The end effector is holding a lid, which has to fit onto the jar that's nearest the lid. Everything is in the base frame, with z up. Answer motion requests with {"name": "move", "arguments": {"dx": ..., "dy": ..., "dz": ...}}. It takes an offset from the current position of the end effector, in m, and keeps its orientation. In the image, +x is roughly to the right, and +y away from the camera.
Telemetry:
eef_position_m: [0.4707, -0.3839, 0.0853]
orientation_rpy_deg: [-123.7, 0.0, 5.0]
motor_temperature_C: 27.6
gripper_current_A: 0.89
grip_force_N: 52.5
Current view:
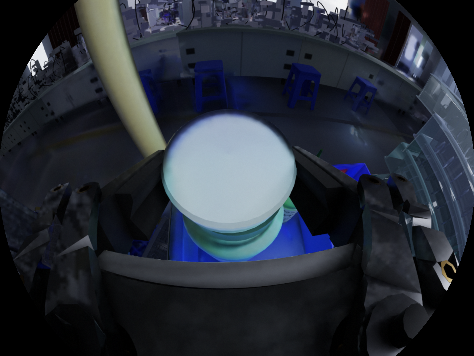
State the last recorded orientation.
[-123.7, 0.0, 5.0]
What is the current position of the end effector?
[0.4707, -0.3839, 0.0853]
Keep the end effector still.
{"name": "move", "arguments": {"dx": 0.0000, "dy": 0.0000, "dz": 0.0000}}
